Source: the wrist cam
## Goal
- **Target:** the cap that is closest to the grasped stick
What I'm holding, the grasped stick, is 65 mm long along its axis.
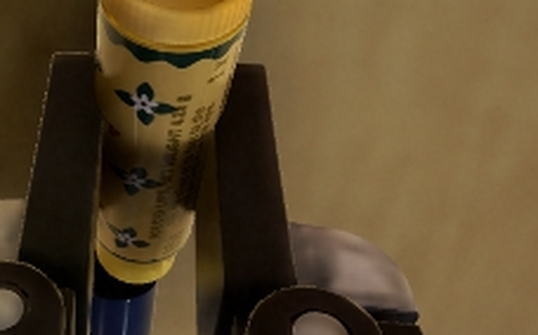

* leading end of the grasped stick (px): [135, 251]
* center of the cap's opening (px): [113, 266]
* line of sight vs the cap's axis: 46 degrees
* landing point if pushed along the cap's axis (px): [133, 269]

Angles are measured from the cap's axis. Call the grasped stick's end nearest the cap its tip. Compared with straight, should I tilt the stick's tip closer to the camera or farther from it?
Closer to the camera.

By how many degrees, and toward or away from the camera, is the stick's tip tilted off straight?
20 degrees, away from the camera.

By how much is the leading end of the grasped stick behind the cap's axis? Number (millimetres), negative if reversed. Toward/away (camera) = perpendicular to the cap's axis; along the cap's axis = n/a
-0.1

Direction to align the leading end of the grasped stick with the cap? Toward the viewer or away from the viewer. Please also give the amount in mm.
0.1 mm away
